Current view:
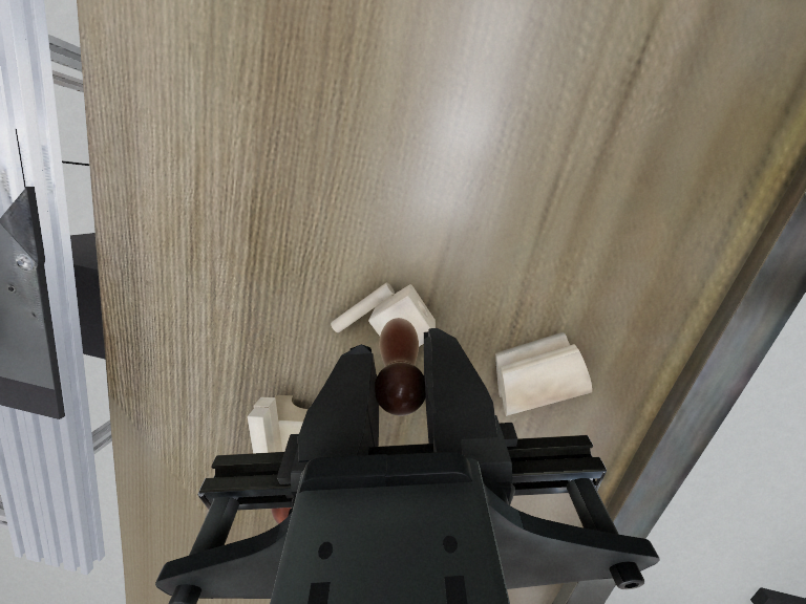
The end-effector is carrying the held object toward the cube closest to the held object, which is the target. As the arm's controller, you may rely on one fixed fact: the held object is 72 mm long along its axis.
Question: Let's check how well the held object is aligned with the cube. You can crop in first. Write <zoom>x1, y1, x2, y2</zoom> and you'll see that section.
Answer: <zoom>340, 230, 510, 400</zoom>
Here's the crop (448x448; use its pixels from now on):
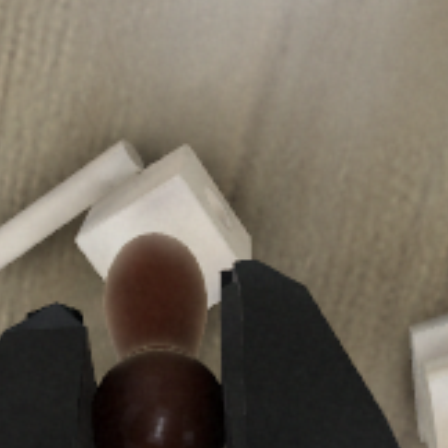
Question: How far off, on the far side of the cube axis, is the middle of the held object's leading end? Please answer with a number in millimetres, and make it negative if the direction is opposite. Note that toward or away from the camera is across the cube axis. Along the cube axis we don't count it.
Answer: -5
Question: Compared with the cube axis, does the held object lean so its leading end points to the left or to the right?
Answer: Left
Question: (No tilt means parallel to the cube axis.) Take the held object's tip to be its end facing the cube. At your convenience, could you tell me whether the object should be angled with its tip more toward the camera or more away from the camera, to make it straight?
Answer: Toward
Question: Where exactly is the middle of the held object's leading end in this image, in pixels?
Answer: (154, 273)
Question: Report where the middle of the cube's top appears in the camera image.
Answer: (162, 262)
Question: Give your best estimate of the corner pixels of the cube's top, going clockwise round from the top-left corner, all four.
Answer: (72, 240), (179, 174), (253, 284), (146, 343)
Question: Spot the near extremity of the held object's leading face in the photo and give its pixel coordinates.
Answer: (164, 232)
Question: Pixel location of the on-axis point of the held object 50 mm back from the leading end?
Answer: (158, 376)
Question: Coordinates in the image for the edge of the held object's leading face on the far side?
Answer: (144, 313)
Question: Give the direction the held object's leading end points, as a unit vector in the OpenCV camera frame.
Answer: [-0.02, -0.21, 0.98]
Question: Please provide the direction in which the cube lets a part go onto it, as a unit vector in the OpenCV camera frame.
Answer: [0.09, -0.30, 0.95]
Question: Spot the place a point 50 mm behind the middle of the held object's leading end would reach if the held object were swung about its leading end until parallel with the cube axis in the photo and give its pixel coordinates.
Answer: (119, 407)
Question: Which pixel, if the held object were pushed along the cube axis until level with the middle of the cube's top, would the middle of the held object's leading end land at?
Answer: (163, 238)
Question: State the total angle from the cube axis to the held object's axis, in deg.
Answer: 9°
